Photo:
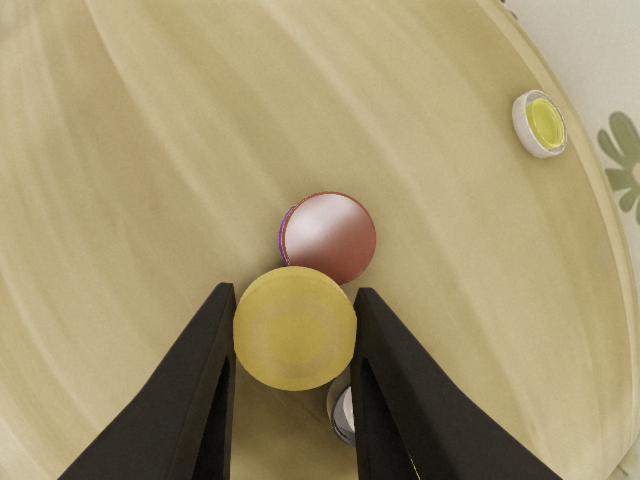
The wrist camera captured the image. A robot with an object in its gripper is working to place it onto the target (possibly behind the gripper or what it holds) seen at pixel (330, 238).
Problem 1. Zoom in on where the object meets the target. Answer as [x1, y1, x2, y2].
[90, 100, 470, 480]
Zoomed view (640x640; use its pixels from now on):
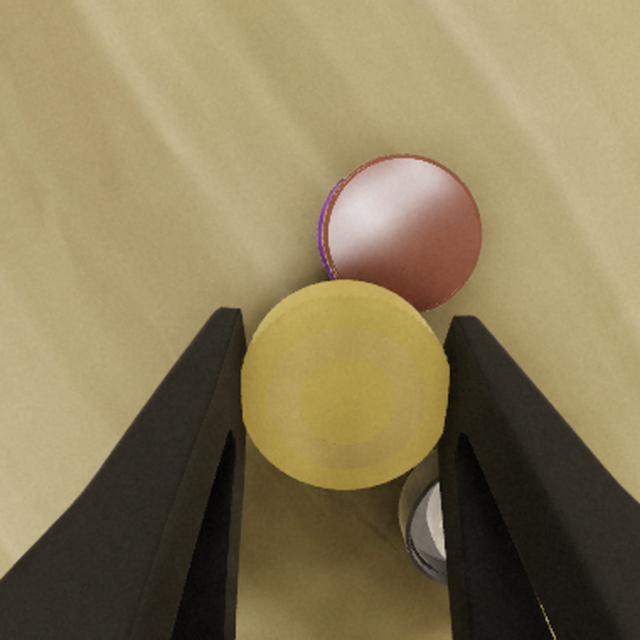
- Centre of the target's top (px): (405, 234)
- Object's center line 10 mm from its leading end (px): (346, 402)
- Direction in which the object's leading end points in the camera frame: [-0.12, -0.11, 0.99]
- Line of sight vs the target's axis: 9 deg
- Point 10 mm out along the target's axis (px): (415, 233)
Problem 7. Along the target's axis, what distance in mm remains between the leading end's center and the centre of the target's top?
Unclear from nearly end-on: about 5 to 16 mm. A side view would settle it.
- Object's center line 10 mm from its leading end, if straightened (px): (347, 394)
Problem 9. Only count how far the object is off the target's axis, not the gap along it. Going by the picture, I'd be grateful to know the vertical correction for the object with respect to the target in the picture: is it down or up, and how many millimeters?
Up, 21.2 mm
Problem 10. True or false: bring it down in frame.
False
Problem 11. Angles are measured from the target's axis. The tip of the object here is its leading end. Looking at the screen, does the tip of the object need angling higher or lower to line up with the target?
Lower
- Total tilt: 6 deg
